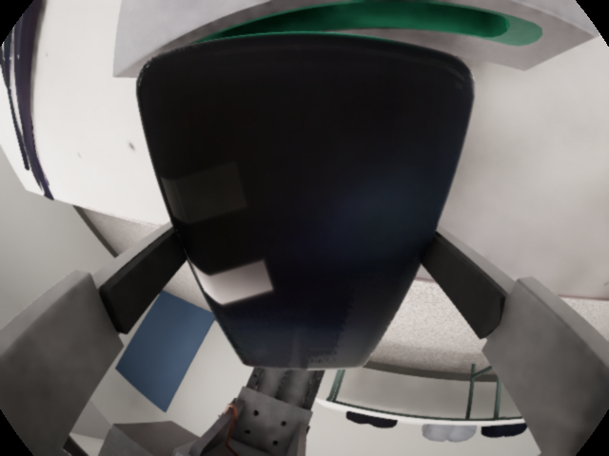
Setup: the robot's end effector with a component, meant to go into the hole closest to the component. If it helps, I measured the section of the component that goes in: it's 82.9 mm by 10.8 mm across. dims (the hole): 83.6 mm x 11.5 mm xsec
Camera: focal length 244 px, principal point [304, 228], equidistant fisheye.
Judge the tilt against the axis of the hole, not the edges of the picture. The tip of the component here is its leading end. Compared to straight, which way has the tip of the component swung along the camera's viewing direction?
Toward the camera
